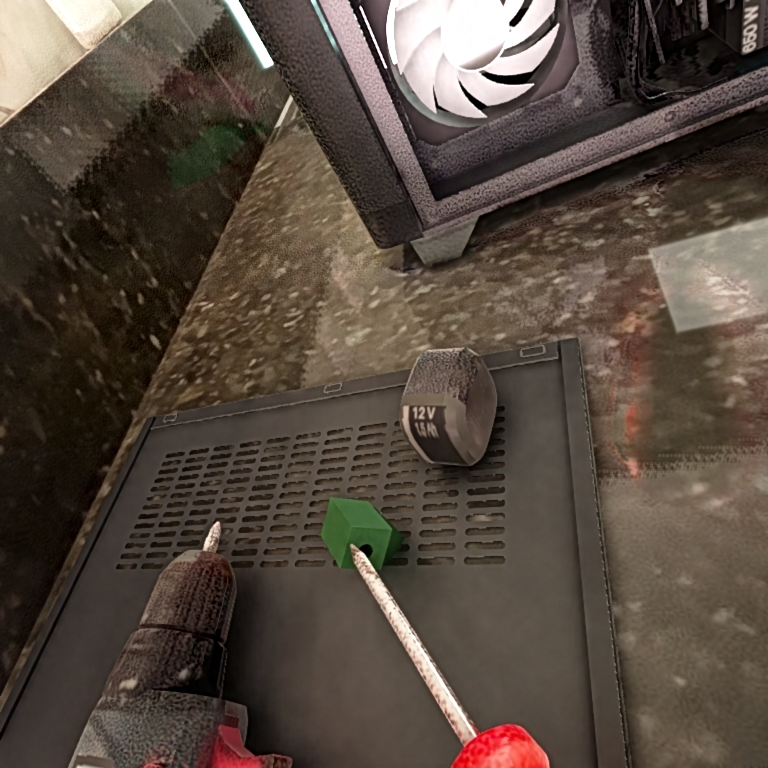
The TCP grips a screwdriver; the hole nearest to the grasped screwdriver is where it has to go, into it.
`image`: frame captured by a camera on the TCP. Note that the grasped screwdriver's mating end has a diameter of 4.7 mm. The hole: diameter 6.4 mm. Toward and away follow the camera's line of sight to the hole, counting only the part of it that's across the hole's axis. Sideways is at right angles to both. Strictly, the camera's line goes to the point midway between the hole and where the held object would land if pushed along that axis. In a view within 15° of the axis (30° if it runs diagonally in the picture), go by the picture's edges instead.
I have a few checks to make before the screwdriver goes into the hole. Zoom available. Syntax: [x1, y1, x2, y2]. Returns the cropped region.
[310, 500, 420, 610]
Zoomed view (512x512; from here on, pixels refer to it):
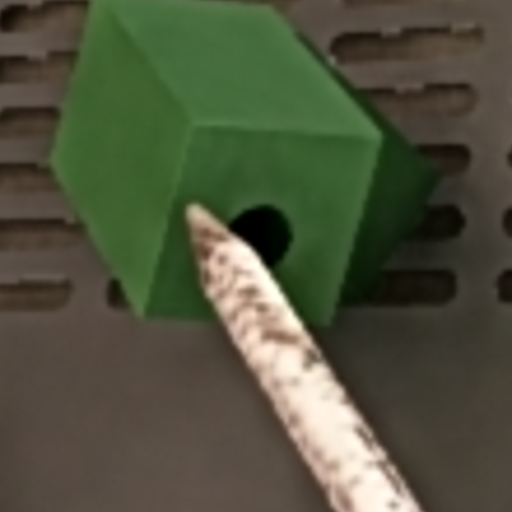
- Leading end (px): [192, 211]
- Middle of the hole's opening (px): [256, 240]
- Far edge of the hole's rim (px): [274, 266]
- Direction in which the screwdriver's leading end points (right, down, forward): [-0.39, -0.27, 0.88]
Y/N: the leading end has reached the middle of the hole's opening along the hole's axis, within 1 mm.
No
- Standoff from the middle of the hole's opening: 4.2 mm
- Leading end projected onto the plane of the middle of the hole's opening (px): [176, 187]
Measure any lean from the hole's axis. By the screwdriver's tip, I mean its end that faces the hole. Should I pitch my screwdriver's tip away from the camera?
Yes.
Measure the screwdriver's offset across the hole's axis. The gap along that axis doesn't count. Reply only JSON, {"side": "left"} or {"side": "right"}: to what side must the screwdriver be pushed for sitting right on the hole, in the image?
{"side": "right"}
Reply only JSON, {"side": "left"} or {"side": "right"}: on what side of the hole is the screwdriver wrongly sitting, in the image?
{"side": "left"}
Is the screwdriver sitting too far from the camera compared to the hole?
No
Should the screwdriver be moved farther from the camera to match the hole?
Yes
